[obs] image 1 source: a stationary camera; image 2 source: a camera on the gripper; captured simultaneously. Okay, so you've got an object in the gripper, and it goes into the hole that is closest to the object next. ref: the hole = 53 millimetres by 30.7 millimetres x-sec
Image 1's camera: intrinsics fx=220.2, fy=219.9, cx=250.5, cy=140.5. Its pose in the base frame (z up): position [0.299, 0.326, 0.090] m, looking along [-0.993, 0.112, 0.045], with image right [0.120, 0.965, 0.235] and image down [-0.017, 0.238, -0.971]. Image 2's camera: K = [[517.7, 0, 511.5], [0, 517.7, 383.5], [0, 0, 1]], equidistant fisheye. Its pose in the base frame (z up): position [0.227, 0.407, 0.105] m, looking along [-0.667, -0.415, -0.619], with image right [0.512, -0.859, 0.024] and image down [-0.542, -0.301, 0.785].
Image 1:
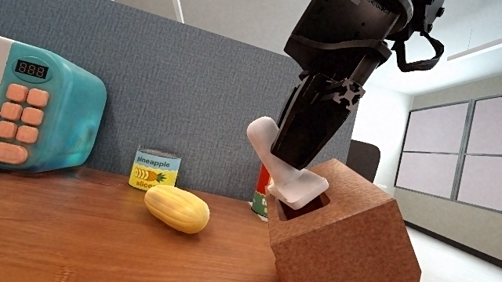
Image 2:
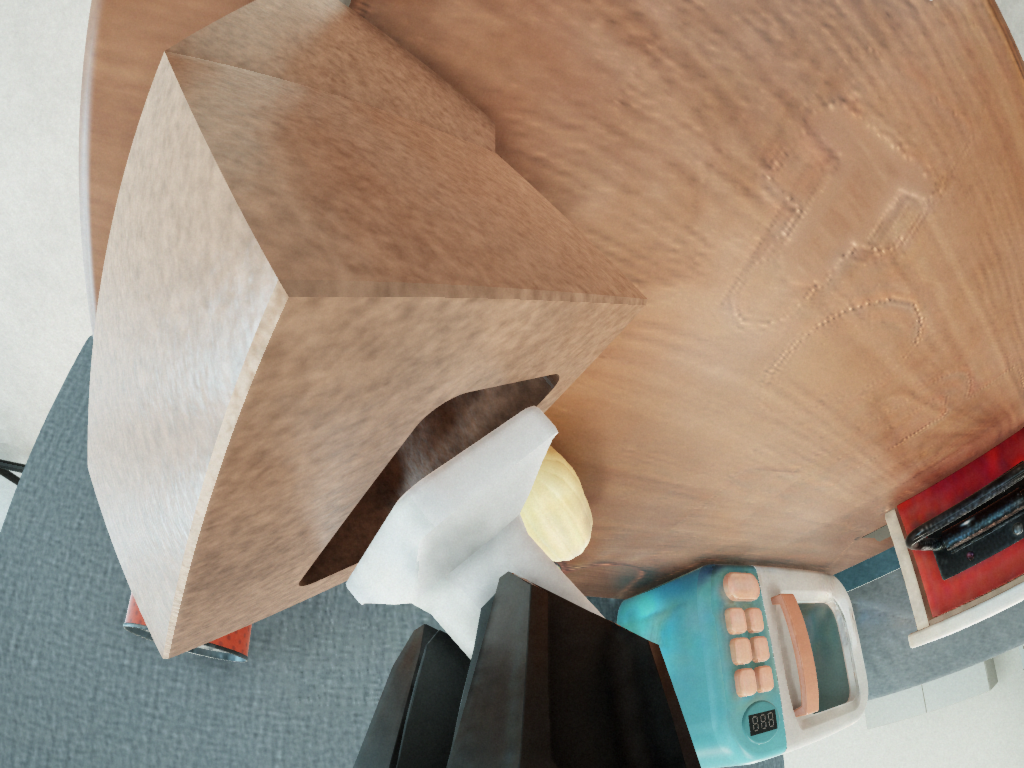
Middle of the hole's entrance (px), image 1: (297, 194)
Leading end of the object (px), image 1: (296, 190)
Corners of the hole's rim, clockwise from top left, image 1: (273, 188), (309, 173), (332, 203), (280, 223)
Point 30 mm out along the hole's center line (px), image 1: (280, 153)
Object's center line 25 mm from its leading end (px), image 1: (277, 158)
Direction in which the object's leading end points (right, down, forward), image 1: [0.50, 0.86, 0.11]
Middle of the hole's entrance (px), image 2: (418, 492)
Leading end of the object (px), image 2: (424, 508)
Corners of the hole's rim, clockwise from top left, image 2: (437, 398), (569, 370), (410, 538), (292, 592)
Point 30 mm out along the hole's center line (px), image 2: (533, 646)
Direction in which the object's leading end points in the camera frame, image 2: [-0.65, -0.74, 0.19]
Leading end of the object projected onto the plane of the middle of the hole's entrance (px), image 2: (415, 495)
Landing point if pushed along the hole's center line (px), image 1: (297, 193)
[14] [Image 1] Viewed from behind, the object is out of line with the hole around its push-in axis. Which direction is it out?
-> Counterclockwise
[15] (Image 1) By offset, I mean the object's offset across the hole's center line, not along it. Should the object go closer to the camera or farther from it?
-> Closer
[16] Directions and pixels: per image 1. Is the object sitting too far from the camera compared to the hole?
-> Yes
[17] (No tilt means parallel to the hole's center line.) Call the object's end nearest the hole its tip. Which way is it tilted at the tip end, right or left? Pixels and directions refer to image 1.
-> right
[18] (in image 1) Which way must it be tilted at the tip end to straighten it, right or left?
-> left
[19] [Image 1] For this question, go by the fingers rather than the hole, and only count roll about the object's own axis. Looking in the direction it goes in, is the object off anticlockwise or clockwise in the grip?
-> anticlockwise
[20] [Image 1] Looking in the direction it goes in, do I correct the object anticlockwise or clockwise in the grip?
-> clockwise
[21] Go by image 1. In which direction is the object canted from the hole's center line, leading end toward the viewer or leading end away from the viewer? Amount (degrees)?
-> 1° toward
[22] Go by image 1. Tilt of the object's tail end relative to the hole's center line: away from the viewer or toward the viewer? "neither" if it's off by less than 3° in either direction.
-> neither
